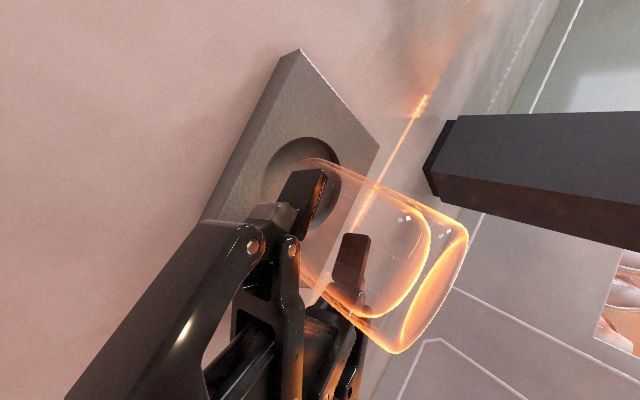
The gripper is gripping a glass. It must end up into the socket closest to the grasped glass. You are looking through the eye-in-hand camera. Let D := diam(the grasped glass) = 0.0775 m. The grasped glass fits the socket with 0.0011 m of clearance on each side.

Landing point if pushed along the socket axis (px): (297, 204)
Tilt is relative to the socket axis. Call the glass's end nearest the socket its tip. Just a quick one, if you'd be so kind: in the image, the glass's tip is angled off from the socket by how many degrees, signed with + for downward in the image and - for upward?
-4.3°
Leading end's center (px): (307, 209)
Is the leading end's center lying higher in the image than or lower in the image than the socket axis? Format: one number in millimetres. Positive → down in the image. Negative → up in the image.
+14.8
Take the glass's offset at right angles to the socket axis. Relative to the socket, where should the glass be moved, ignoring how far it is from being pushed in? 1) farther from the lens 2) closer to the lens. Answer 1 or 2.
1
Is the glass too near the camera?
Yes
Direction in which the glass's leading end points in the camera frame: [-0.62, -0.34, 0.71]
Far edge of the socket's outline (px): (336, 203)
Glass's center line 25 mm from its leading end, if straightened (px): (330, 221)
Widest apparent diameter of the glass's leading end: 105 px
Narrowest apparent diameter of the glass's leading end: 78 px
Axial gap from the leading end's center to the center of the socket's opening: 13.6 mm
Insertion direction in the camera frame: [-0.64, -0.27, 0.72]
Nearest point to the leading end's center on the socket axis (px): (317, 192)
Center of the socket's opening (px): (307, 188)
